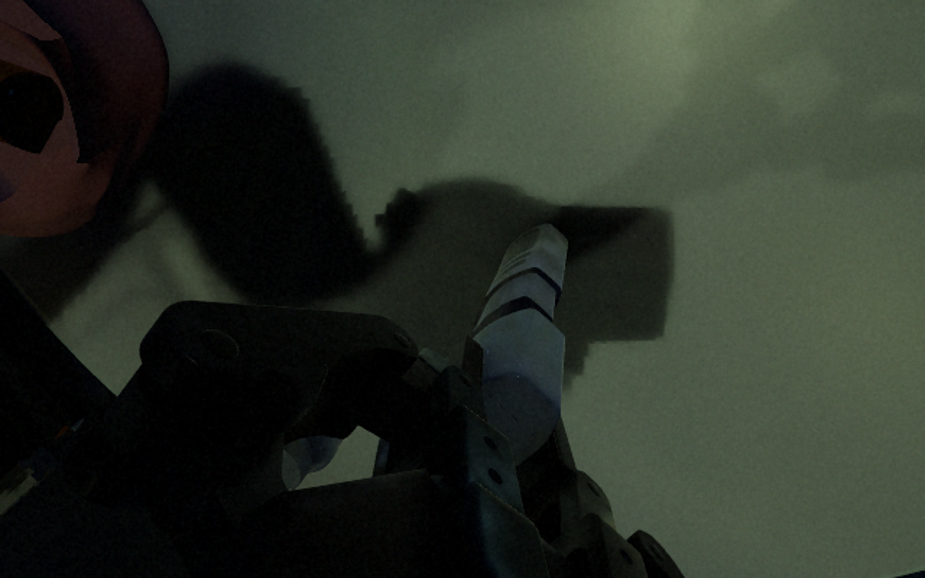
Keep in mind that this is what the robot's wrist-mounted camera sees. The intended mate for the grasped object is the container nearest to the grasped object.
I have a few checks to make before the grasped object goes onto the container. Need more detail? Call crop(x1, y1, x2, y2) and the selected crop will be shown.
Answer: crop(390, 210, 650, 470)
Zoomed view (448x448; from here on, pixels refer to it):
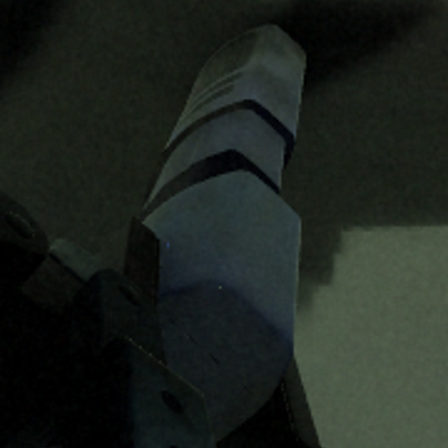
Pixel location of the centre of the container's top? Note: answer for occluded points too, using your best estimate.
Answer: (202, 219)
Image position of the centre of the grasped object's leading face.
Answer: (201, 257)
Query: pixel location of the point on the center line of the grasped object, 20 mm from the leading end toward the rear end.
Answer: (186, 308)
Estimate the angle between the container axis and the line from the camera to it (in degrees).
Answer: 31 degrees
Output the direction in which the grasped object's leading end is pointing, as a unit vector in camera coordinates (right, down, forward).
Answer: [0.23, -0.37, 0.90]
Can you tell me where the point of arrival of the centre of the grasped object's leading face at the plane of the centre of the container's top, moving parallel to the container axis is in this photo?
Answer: (217, 204)
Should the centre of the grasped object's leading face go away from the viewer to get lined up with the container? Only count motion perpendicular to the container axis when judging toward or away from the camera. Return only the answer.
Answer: Yes
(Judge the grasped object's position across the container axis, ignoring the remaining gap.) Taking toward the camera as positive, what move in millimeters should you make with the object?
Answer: -5 mm
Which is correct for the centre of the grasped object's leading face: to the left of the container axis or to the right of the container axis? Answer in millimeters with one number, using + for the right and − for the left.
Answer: 2
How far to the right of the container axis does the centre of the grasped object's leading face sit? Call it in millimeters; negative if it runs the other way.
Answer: 2
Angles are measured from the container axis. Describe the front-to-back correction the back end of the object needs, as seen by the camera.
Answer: Leaning away from the camera
